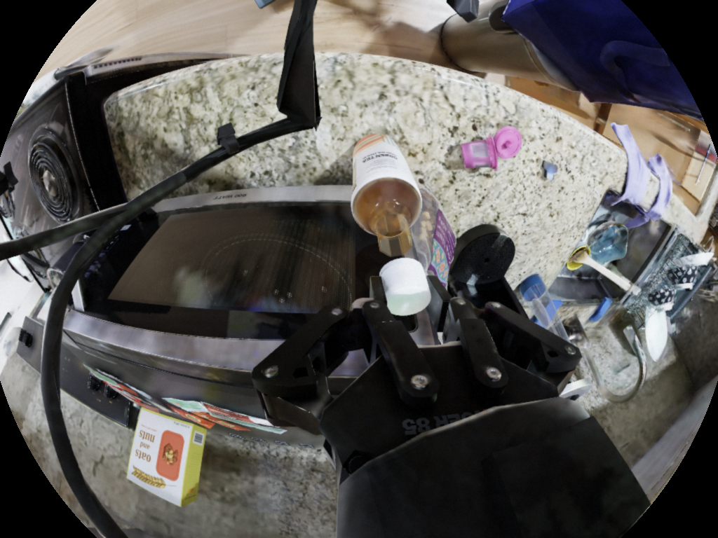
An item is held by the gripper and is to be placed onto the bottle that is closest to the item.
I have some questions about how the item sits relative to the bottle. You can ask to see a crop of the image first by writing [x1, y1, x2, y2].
[350, 210, 460, 320]
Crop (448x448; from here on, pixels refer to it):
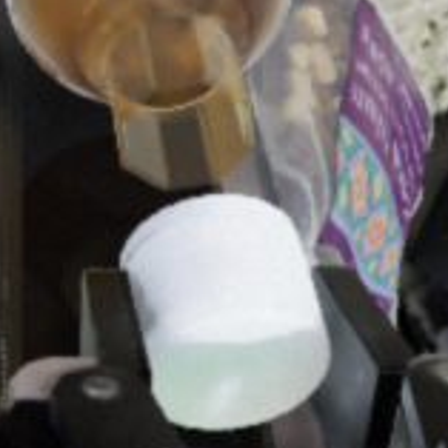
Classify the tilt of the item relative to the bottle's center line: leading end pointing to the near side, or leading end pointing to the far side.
Near side
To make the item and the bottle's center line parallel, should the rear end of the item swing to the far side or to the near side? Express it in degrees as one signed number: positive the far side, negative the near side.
-3
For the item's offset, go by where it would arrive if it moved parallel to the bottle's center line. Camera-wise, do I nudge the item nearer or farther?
nearer
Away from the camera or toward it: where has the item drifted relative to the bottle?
Away from it
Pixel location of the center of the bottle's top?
[185, 136]
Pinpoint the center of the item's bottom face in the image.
[209, 259]
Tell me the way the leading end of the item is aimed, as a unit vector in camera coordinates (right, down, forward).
[-0.01, -0.73, 0.69]
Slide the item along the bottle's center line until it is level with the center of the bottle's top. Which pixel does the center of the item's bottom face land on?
[192, 172]
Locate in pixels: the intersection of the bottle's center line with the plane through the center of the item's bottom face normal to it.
[203, 223]
